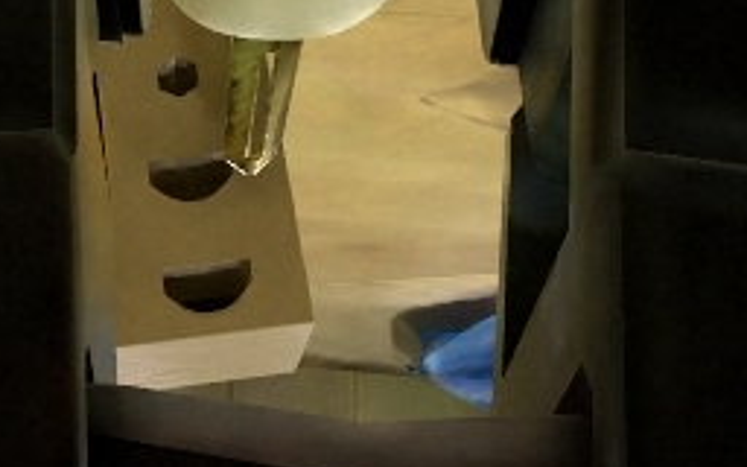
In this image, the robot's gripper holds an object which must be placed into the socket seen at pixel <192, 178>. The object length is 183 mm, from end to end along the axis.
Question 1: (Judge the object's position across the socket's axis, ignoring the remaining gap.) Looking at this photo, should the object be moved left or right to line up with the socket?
It should be moved left.

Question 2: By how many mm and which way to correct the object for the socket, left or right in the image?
10.3 mm left

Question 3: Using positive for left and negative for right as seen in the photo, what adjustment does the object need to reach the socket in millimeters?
+10.3 mm

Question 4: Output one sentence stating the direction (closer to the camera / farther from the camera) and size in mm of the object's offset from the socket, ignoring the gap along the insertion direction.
The object is 1.3 mm farther from the camera.

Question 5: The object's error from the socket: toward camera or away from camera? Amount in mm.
Away from camera, 1.3 mm.

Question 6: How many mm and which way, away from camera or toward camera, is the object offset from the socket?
1.3 mm away from the camera.
